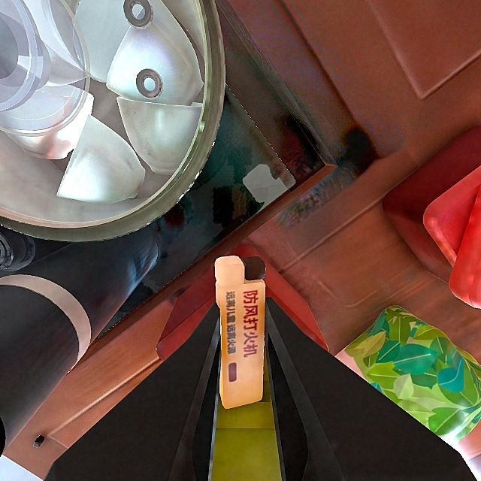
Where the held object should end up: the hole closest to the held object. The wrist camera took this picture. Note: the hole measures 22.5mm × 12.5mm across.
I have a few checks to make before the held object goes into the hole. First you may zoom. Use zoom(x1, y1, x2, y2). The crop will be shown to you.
zoom(130, 260, 310, 440)
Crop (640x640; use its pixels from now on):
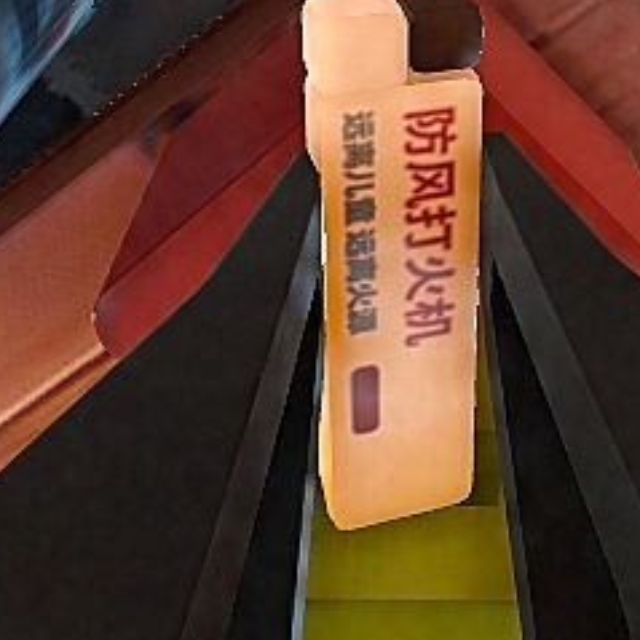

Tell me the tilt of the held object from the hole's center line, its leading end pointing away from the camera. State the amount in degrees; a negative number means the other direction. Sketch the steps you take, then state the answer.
If it were straight, the held object would be seen about 41° from end-on
It's seen about 41° from end-on
Its rear end leans 41 - 41 = 0°
Answer: 0

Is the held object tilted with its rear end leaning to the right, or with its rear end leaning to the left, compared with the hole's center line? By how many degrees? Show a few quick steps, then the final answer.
Leading end at (395, 490)
50 mm back along its center line: (393, 169)
If it were straight, that would be at (402, 171)
The difference has a component of 8.6 px to the left
At about 8.35 px/mm, that's 8.6 / 8.35 = 1.0 mm
Its rear end leans asin(1.0 / 50) = 1° that way, so its leading end points to the right
Answer: 1° left

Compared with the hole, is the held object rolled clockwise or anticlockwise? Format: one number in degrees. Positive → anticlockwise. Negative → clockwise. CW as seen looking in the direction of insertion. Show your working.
Across its leading end, its midline runs from (327, 506) to (460, 474)
Matched to the hole, that would run from (326, 491) to (464, 490)
So it's rolled about 15° anticlockwise
Answer: 15

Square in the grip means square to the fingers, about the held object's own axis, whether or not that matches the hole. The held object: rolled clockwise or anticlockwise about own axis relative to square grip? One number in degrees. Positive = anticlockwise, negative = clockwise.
14

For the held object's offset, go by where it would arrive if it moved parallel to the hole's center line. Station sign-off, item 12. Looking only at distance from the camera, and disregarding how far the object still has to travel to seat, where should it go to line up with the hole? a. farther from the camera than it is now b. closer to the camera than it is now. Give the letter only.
a

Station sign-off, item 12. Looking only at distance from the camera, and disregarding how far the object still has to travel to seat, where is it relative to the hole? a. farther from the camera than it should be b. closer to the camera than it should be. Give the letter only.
b

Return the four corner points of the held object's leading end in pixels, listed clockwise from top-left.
(321, 476), (450, 446), (472, 505), (335, 539)

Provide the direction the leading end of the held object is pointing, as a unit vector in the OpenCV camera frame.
[0.01, 0.95, 0.30]

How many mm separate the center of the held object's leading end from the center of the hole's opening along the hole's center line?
1.2 mm

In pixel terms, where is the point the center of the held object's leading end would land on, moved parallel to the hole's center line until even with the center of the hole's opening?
(395, 497)
